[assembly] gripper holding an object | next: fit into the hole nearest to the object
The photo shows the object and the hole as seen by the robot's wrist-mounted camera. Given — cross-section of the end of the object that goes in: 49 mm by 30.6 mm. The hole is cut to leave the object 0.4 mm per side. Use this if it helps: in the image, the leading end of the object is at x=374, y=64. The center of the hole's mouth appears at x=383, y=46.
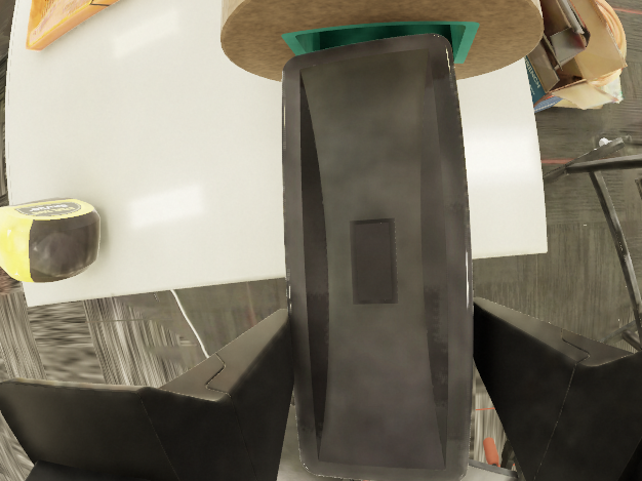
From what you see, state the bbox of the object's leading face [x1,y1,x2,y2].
[286, 29, 448, 94]
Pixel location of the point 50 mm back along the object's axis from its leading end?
x=384, y=220
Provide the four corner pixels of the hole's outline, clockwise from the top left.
x=293, y=35, x=469, y=25, x=454, y=61, x=316, y=68
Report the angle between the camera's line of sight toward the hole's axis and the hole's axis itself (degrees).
67°
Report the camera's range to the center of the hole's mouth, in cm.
12.8 cm
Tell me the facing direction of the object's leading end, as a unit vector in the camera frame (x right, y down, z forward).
[-0.05, -1.00, -0.06]
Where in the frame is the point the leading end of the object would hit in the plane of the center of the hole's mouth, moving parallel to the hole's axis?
x=372, y=44
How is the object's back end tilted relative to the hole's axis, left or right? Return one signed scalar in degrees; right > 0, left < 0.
1
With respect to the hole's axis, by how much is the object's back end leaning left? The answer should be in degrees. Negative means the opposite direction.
-1
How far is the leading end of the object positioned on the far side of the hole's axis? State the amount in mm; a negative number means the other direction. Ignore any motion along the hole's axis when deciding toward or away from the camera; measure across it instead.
-1.9
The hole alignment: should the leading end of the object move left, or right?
Right
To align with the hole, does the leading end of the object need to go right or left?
Right
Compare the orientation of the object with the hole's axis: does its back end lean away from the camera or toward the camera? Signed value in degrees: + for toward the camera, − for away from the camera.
10
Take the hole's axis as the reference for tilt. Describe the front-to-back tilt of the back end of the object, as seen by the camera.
Leaning toward the camera
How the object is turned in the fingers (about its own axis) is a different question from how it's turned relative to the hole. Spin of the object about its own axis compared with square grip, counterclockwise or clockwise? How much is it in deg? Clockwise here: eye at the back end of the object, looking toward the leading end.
Counterclockwise, 17°
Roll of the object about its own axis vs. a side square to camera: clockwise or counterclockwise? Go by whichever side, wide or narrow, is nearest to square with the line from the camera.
Counterclockwise
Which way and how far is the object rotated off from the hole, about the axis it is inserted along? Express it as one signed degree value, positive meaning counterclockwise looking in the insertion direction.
+8°
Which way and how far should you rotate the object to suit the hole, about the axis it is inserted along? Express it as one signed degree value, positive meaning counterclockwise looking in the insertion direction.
-8°
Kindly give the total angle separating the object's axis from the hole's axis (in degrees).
10°
